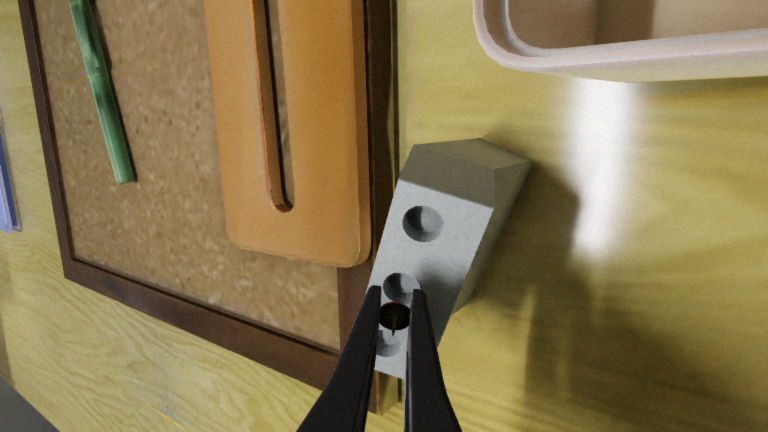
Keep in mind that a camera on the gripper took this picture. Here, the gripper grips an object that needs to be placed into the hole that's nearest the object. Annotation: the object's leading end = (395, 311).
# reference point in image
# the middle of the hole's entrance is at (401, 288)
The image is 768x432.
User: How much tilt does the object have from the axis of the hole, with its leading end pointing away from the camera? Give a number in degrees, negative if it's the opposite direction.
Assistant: -1
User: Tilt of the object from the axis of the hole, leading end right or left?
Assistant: Left
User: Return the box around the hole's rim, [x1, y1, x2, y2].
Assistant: [382, 272, 420, 304]
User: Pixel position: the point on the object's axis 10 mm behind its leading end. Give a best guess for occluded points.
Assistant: (393, 334)
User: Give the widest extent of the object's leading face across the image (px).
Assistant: 33 px
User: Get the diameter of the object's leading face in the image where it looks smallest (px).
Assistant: 25 px
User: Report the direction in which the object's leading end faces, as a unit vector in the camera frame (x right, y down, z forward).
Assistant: [0.08, -0.49, 0.87]
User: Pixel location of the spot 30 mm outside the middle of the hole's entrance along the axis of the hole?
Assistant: (383, 353)
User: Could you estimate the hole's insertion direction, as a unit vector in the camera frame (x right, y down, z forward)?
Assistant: [0.20, -0.45, 0.87]
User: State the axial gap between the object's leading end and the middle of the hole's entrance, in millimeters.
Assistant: 11.5 mm
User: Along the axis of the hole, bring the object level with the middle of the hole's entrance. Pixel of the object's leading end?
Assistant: (401, 289)
